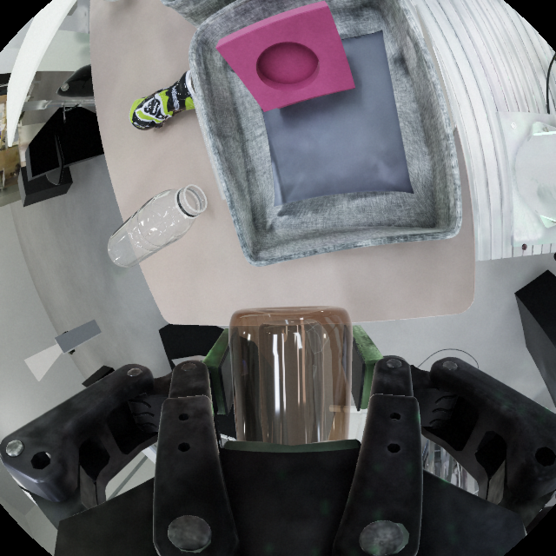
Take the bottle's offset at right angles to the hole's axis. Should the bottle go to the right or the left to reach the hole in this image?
The right

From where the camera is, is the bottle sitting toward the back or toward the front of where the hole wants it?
front

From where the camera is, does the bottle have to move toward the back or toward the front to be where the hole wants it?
back

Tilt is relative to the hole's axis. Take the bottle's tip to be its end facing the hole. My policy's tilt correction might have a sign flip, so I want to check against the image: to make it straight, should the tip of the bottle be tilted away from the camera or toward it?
The tip should be tilted away from the camera.

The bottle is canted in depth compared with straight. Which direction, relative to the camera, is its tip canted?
Toward the camera

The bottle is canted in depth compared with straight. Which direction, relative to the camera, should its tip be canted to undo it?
Away from the camera
